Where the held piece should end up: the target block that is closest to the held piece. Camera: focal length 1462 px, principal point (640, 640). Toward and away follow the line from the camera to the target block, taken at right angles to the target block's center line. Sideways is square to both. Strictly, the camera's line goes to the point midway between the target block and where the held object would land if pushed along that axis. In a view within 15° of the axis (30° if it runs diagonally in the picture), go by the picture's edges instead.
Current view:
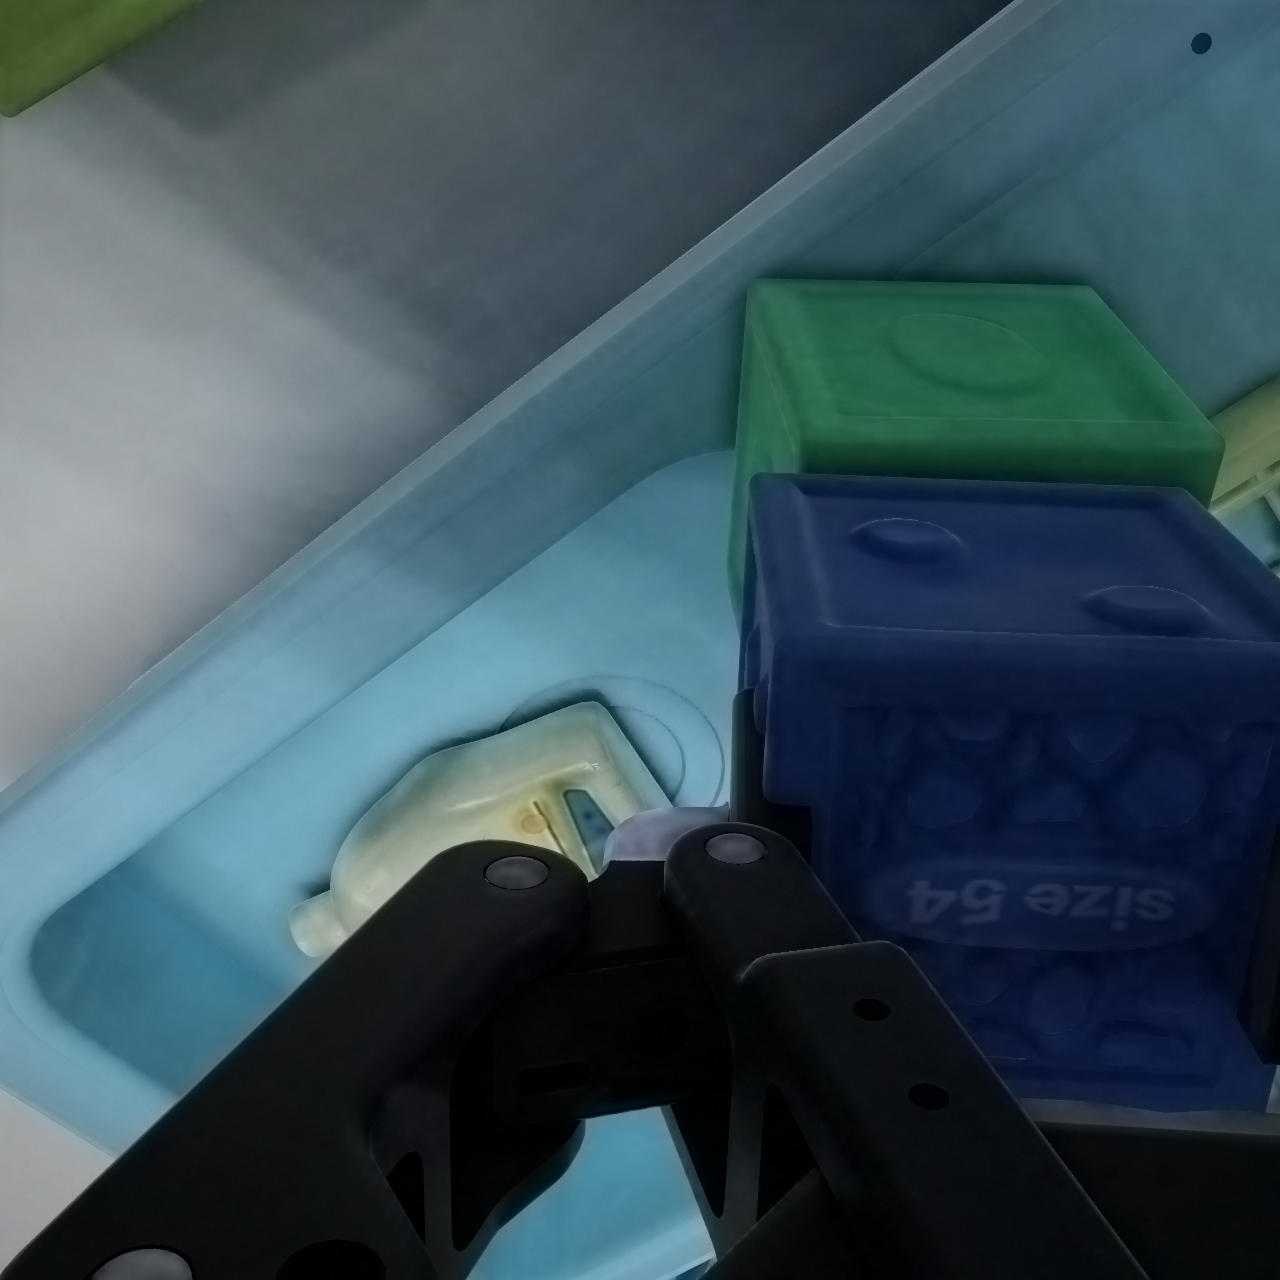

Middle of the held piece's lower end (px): (944, 674)
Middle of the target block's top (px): (985, 621)
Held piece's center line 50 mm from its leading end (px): (1022, 889)
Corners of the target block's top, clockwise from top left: (805, 433), (1235, 437), (1136, 778), (765, 782)
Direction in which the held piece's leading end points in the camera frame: [0.04, -0.40, 0.92]
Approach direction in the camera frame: [-0.07, -0.55, 0.83]
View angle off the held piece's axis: 27°
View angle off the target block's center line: 37°
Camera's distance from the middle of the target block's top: 20.1 cm
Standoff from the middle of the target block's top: 8.3 mm
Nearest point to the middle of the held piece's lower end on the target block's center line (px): (1002, 655)
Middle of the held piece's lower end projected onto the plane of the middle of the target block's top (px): (929, 639)
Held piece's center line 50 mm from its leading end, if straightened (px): (1063, 955)
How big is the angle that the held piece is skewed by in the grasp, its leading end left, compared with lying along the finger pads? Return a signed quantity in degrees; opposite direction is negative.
+1
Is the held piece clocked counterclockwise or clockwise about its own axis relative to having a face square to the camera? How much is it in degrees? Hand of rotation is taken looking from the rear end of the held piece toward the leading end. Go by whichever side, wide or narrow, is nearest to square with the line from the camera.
Clockwise, 24°
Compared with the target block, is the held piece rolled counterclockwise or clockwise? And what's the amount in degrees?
Counterclockwise, 1°
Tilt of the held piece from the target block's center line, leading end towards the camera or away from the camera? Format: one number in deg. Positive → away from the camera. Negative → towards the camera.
+11
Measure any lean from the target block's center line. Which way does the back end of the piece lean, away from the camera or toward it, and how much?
Toward the camera, 11 degrees.
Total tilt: 11°
